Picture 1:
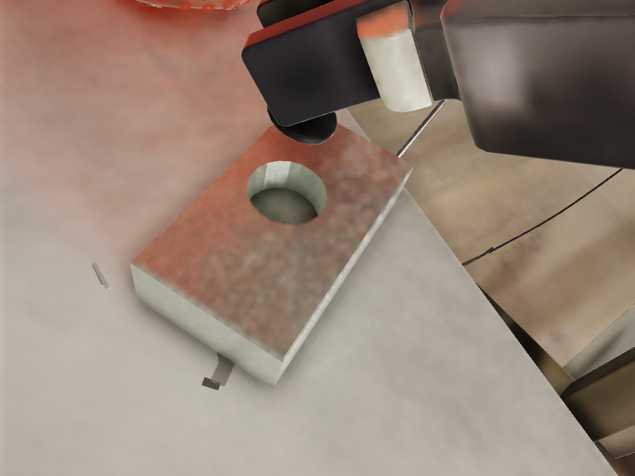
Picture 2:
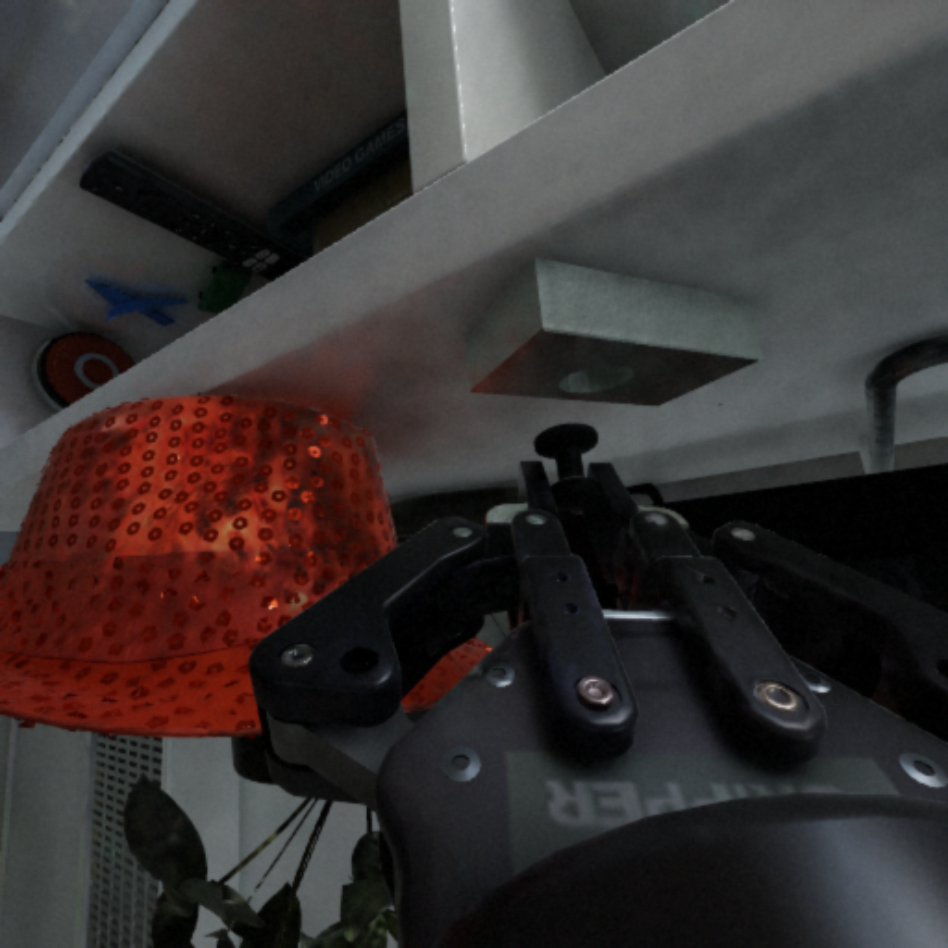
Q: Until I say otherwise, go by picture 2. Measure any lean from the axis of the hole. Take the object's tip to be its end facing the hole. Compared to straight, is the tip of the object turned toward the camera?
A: No
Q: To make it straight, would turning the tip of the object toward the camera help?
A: Yes
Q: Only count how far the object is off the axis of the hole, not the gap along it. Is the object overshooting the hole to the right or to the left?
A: left
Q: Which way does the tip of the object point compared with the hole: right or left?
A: Left
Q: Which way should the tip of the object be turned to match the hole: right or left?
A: Right
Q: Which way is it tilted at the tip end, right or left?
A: left
